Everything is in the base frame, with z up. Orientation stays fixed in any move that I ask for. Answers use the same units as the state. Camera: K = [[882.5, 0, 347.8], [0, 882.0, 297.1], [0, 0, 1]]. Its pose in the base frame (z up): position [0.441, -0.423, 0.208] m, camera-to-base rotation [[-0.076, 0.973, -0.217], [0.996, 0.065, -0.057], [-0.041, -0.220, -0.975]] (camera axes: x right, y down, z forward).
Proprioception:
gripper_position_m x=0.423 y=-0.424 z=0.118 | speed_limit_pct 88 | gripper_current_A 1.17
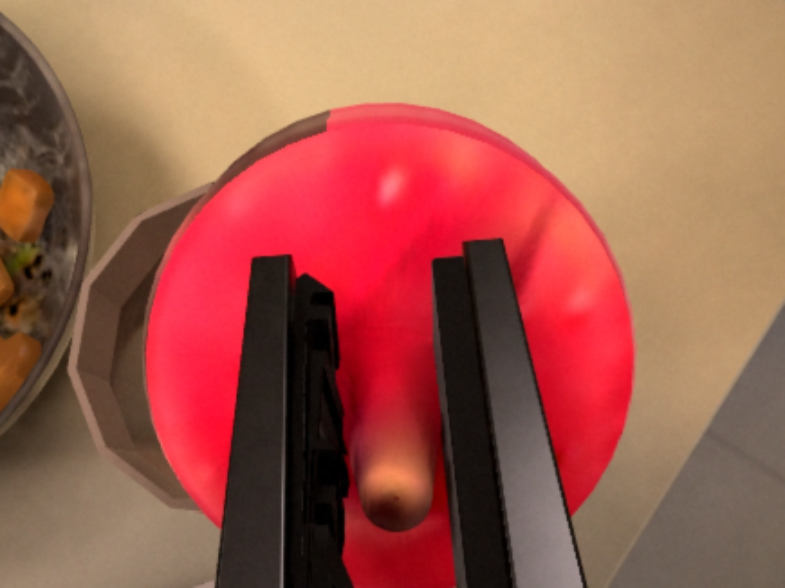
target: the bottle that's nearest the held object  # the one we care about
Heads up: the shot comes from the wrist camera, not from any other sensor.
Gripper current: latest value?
1.17 A
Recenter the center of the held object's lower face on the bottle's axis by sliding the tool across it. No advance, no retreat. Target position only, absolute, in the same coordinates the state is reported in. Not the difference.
x=0.424 y=-0.447 z=0.118
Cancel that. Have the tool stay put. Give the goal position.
x=0.423 y=-0.424 z=0.118
